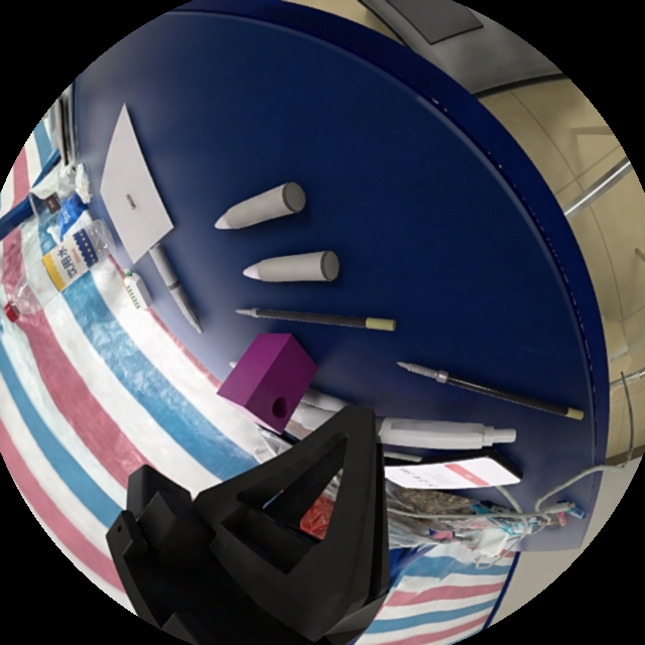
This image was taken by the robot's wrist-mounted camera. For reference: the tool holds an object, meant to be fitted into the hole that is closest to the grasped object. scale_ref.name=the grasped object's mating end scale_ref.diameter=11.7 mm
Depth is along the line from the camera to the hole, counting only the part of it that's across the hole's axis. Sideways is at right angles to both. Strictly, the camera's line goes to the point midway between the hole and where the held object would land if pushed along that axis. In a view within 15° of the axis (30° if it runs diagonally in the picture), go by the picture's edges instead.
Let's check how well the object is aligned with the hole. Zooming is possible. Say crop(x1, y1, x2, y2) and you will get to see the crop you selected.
crop(250, 360, 360, 470)
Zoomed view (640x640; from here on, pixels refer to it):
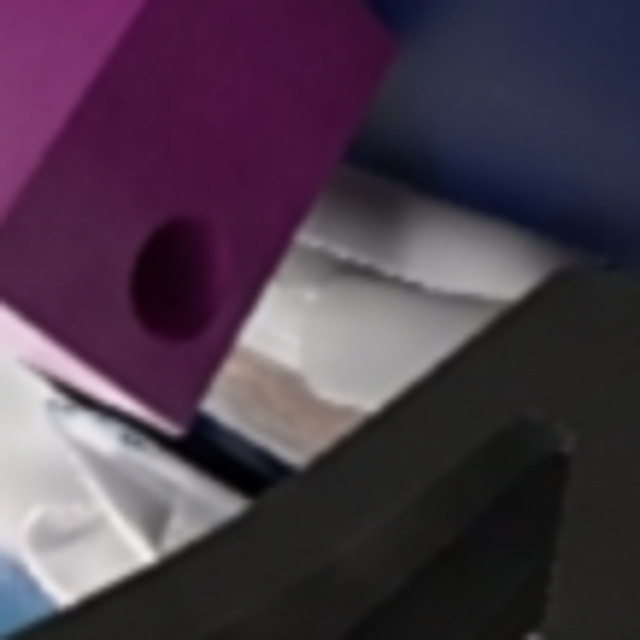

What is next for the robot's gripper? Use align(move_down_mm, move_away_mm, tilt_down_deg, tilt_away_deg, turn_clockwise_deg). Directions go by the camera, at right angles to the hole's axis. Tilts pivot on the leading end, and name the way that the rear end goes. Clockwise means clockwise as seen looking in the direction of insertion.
align(-0.8, -2.0, 4, -3, 0)
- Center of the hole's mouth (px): (182, 279)
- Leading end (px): (340, 338)
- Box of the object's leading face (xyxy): [298, 276, 378, 399]
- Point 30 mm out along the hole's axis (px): (420, 352)
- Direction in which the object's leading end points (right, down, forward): [-0.81, 0.08, 0.57]
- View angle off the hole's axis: 43 deg
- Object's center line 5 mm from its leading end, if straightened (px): (382, 350)
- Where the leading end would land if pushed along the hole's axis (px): (194, 291)
